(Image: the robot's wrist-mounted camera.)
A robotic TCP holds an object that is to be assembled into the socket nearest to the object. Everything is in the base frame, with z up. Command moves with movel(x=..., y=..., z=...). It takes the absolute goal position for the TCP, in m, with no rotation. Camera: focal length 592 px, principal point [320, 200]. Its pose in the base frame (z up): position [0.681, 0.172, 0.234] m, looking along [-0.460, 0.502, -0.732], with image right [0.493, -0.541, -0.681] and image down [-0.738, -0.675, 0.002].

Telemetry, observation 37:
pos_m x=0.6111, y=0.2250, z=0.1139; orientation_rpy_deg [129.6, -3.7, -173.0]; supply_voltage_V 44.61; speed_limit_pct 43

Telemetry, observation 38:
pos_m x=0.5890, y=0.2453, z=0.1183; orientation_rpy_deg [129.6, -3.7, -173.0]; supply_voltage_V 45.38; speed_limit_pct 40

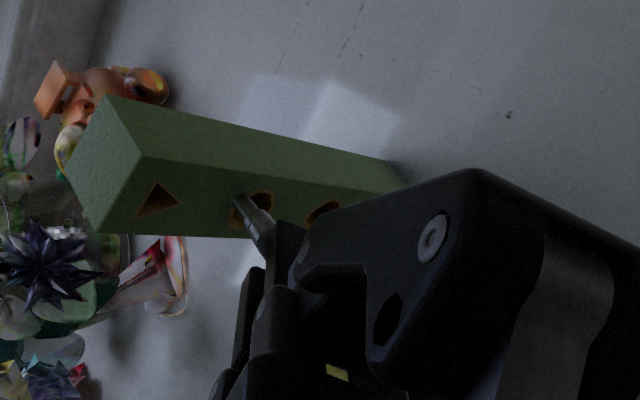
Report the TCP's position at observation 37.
x=0.6111, y=0.2250, z=0.1139

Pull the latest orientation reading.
[129.6, -3.7, -173.0]

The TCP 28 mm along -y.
movel(x=0.5890, y=0.2173, z=0.1183)

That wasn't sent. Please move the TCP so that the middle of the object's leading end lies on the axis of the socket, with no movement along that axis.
movel(x=0.5821, y=0.2453, z=0.1072)
